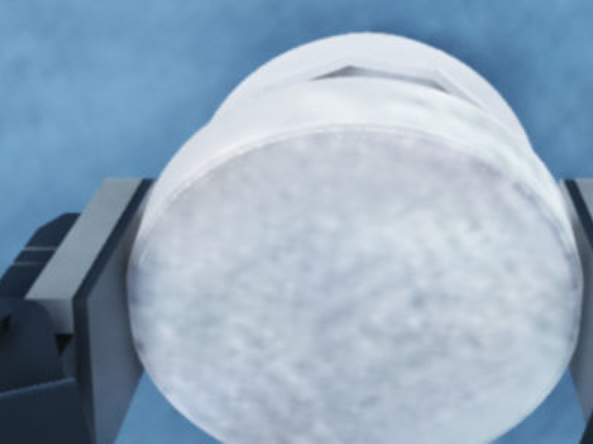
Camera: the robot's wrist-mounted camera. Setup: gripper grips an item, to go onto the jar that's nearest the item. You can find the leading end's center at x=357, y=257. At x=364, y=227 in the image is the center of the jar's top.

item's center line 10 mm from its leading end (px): x=355, y=310
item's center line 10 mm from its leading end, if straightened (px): x=355, y=283
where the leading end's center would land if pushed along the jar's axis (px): x=360, y=226
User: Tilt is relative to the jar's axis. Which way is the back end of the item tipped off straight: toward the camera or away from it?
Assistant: The back end is tipped away from the camera.
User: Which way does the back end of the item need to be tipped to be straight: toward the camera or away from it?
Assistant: The back end needs to be tipped toward the camera.
